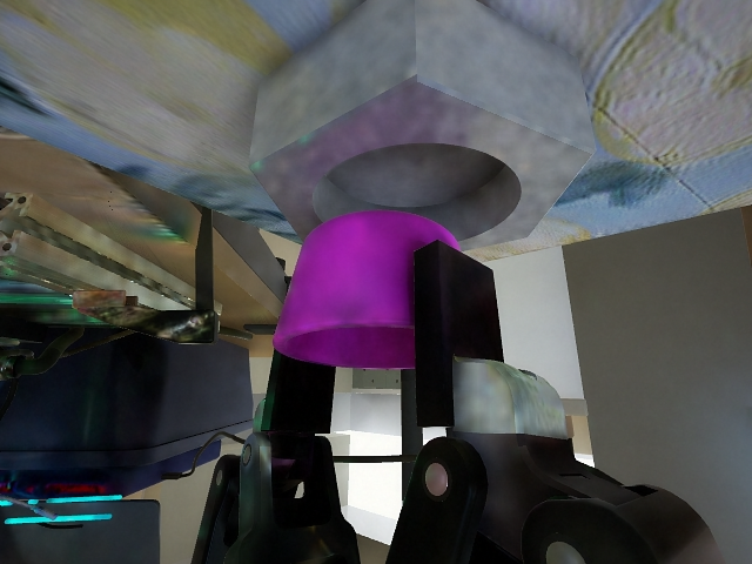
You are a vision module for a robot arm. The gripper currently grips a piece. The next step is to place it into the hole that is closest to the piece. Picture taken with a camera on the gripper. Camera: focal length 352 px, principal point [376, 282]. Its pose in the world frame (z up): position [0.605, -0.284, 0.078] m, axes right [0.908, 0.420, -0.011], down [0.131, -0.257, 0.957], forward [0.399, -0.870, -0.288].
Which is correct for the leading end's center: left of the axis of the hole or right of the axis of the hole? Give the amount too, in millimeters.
Left, 10.3 mm

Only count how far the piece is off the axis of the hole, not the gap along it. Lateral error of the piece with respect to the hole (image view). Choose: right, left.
Left

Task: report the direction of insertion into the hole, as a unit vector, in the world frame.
[0.00, 0.00, -1.00]

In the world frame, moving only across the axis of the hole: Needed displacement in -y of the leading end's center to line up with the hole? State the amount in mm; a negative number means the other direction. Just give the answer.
-15.5

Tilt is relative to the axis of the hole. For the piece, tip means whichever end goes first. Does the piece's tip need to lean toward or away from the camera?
It needs to lean toward the camera.

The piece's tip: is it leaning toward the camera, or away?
away

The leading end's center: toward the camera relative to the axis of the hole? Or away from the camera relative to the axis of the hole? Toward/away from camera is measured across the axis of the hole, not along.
Away

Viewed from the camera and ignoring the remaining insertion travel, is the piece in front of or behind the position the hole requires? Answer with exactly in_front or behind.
behind

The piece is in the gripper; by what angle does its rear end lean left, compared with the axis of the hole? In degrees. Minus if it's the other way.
0

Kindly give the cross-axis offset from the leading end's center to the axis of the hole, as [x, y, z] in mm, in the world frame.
[3.3, 15.5, 0.0]

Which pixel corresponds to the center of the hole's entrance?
[413, 209]

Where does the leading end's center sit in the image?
[380, 247]

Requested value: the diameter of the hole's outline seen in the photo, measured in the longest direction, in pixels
209 px

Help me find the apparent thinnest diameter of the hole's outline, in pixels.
104 px

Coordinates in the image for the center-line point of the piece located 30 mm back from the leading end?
[379, 338]

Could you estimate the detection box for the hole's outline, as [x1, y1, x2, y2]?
[312, 143, 521, 247]

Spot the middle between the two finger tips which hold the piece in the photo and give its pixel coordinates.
[368, 283]

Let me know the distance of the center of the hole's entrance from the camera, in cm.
10.7 cm

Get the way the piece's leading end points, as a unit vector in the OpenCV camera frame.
[0.02, -0.92, 0.39]

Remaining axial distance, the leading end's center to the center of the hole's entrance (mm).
7.1 mm

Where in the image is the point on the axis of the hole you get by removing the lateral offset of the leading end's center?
[414, 231]

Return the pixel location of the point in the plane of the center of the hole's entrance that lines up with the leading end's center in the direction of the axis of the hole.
[380, 228]

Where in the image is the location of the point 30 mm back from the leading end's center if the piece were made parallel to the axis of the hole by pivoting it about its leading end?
[379, 340]
